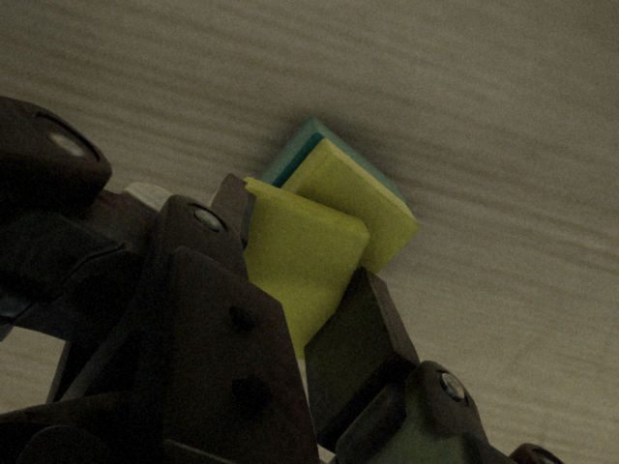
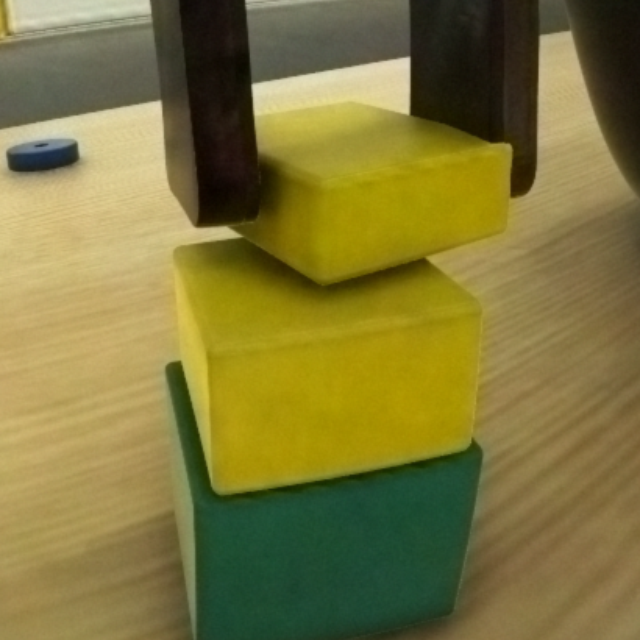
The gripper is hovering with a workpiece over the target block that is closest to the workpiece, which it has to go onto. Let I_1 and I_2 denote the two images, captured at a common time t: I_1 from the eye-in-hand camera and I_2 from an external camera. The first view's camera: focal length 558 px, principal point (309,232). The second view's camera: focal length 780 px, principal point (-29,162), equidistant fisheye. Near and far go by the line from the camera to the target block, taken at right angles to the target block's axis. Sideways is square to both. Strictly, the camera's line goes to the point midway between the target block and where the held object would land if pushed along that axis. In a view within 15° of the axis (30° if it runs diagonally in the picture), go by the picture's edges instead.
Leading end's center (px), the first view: (278,261)
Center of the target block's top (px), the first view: (330,244)
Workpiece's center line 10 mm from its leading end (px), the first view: (279,278)
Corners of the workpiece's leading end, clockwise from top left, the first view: (245,174), (363,219), (309,340), (196,303)
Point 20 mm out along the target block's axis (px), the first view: (341,284)
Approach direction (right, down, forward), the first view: [-0.06, -0.38, 0.92]
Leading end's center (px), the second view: (341,220)
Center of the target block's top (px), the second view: (309,269)
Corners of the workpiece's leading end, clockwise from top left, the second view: (185,206), (353,173), (510,234), (320,291)
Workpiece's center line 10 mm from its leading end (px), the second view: (341,140)
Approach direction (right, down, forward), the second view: [0.15, 0.97, 0.16]
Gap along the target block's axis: 1.9 mm
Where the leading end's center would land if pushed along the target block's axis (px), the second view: (341,235)
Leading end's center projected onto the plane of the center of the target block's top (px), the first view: (278,258)
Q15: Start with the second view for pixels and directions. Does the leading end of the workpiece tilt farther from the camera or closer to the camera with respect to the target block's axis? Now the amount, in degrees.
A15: Farther, 3°
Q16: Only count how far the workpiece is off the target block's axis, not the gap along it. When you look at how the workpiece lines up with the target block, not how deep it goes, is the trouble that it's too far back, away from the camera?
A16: Yes
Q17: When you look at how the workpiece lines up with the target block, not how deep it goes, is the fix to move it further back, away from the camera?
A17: No
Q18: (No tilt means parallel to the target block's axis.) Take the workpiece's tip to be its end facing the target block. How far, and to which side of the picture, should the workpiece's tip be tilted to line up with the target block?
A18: 3° to the right
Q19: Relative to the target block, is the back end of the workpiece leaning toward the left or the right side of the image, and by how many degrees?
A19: Toward the right side, 3 degrees
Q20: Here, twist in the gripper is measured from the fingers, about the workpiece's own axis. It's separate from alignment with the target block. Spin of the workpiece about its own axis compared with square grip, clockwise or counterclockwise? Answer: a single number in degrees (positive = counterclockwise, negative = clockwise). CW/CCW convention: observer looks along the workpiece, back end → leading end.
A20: 15
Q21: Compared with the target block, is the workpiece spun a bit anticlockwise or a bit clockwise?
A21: anticlockwise
